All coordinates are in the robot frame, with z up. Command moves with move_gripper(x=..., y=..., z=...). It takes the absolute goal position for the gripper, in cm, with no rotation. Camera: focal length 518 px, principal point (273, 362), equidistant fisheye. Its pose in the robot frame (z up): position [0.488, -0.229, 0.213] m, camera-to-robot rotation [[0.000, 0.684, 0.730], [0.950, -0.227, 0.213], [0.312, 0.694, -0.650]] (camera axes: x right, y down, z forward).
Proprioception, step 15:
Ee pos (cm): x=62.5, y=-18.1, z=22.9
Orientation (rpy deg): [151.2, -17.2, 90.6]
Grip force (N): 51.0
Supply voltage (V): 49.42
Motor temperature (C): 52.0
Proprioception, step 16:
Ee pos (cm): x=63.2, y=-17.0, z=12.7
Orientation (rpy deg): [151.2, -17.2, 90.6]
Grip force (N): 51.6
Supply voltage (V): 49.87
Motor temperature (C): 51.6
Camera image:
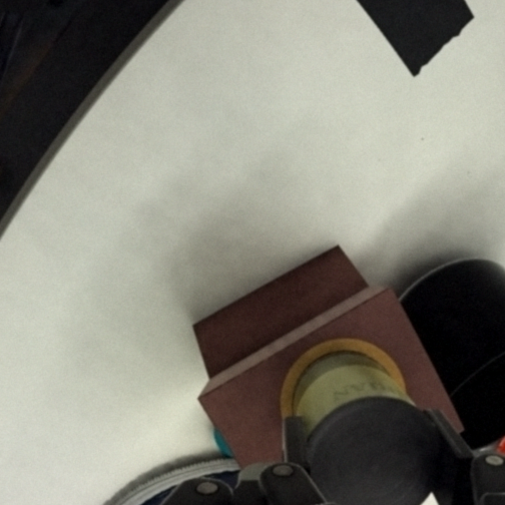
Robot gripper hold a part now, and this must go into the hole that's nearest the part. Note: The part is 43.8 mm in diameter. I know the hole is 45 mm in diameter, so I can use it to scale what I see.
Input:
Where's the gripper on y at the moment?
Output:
-17.0

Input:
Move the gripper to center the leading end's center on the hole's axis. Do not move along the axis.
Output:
move_gripper(x=63.3, y=-16.9, z=12.8)

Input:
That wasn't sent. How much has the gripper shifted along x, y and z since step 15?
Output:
x=0.7, y=1.1, z=-10.2
